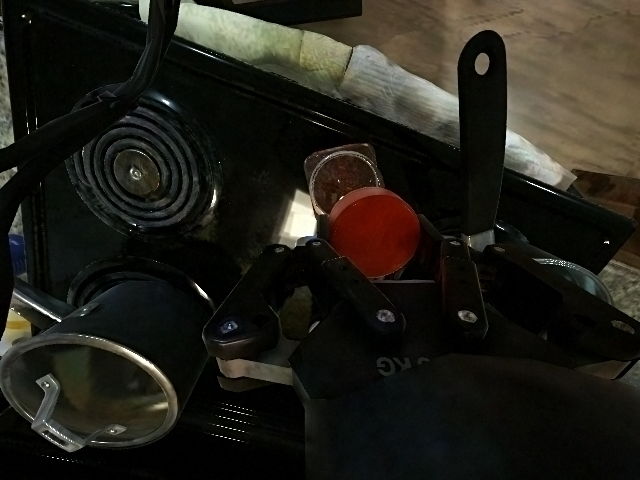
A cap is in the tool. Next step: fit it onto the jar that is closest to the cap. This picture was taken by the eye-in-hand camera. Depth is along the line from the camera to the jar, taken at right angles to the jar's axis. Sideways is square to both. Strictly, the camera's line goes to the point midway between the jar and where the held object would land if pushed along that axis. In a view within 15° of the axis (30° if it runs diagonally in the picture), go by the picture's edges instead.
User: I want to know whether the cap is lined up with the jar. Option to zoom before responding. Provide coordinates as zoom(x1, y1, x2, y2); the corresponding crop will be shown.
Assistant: zoom(230, 130, 470, 370)
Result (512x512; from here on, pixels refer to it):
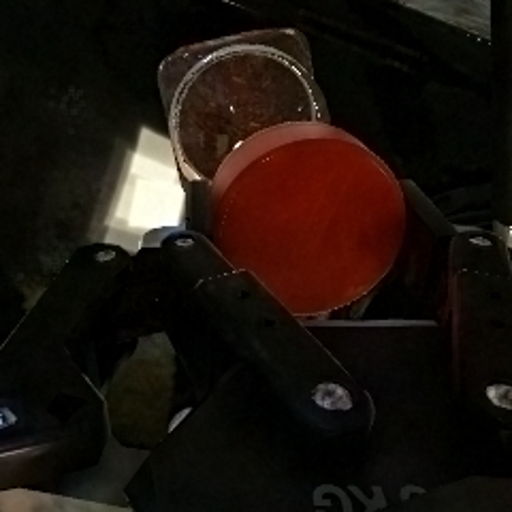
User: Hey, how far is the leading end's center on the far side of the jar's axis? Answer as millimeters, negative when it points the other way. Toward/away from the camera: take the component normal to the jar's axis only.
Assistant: 26
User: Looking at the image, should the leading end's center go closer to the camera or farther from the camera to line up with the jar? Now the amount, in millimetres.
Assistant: closer, 26 mm
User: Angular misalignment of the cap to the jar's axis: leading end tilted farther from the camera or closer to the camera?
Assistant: closer
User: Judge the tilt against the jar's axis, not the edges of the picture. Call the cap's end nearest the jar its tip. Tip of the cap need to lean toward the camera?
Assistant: No
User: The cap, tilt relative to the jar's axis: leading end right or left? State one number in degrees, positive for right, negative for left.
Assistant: 0
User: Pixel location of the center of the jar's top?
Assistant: (251, 135)
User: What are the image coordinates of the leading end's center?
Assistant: (294, 207)
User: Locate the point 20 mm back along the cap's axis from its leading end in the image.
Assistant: (309, 233)
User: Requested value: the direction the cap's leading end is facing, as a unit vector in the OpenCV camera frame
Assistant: [-0.04, -0.42, 0.91]
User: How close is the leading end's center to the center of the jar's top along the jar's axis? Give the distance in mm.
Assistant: Can't tell exactly from nearly end-on: probably 0 to 15 mm. A side view would settle it.
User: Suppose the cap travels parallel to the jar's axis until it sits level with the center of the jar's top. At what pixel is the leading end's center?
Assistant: (289, 200)
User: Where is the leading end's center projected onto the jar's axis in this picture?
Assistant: (254, 139)
